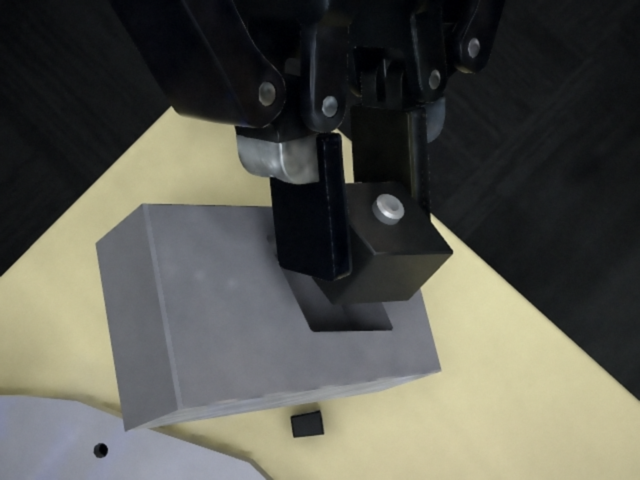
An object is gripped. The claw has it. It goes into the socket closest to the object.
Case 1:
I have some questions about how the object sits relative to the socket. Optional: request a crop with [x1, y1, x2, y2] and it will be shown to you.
[210, 160, 440, 390]
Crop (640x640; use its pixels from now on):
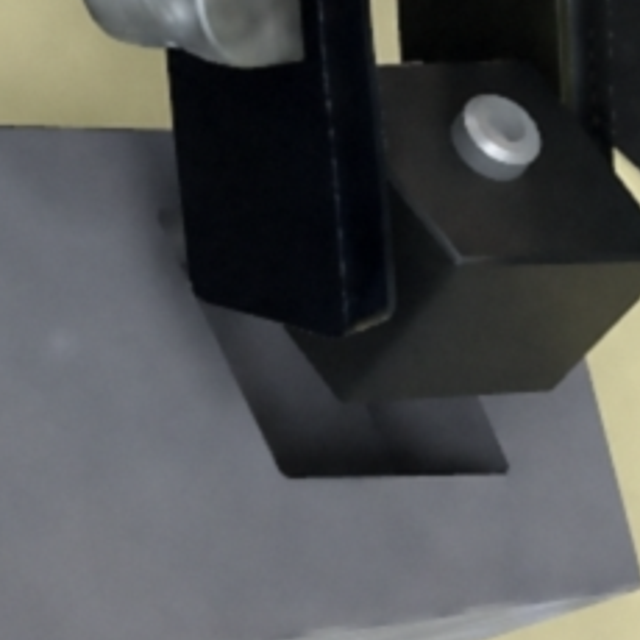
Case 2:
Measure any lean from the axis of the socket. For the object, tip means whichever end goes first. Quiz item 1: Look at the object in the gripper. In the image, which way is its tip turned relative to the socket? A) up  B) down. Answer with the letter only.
B
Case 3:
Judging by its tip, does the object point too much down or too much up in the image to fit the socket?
down
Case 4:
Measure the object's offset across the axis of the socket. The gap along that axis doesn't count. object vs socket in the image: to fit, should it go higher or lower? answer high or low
low
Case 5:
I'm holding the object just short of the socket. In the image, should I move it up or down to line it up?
down
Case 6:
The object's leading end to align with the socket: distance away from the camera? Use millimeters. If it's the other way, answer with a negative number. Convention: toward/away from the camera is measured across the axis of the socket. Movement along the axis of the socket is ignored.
-1.2
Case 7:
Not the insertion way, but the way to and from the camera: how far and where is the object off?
1.2 mm too far from the camera
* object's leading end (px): (377, 306)
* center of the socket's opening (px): (339, 346)
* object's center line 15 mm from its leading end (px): (447, 221)
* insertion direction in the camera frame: [-0.59, 0.34, 0.74]
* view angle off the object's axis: 44°
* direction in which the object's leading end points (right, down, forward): [-0.42, 0.56, 0.71]
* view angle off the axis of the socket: 42°
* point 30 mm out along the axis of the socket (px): (534, 247)
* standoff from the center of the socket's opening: 6.4 mm
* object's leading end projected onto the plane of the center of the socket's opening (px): (338, 326)
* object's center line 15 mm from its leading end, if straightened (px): (473, 257)
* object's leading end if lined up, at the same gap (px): (377, 326)
